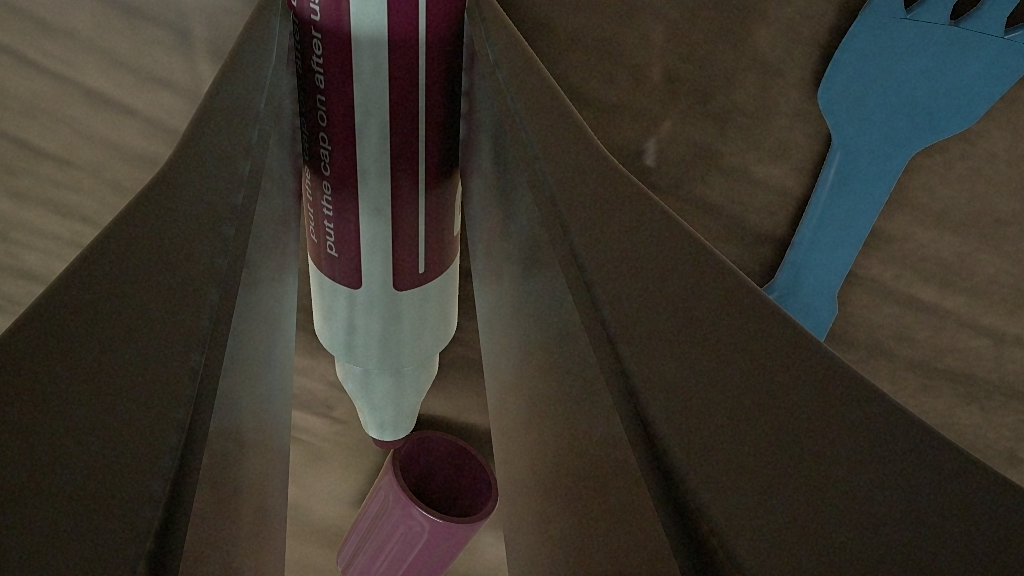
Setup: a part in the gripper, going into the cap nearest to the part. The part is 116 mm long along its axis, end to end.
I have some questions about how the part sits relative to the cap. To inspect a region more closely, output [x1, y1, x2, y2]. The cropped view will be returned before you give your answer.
[260, 176, 660, 576]
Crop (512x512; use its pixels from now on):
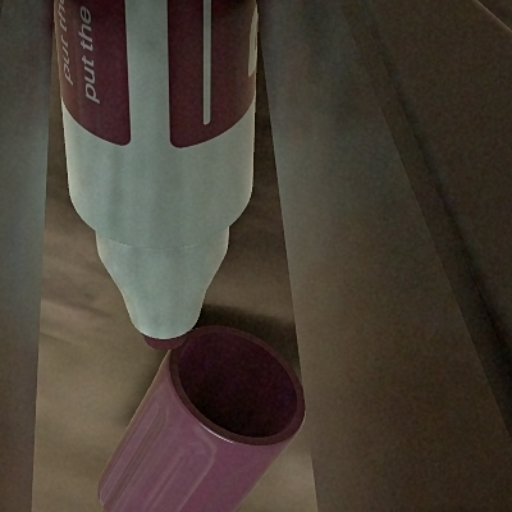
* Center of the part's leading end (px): (165, 341)
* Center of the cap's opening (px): (238, 383)
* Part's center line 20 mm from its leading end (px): (162, 212)
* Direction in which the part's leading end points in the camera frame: [-0.06, 0.72, 0.69]
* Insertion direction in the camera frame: [-0.45, 0.71, 0.54]
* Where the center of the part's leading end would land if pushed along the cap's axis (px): (155, 357)
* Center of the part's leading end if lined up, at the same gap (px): (248, 368)
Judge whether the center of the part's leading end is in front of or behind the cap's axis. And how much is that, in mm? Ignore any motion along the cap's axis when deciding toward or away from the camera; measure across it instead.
3.6 mm in front
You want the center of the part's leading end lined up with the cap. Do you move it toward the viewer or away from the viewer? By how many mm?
3.6 mm away
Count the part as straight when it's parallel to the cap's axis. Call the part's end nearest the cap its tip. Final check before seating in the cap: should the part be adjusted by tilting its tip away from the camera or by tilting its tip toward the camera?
It should be adjusted by tilting its tip 15° toward the camera.
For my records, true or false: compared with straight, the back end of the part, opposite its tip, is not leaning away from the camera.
True
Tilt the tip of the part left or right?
Left
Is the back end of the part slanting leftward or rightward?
It slants leftward.
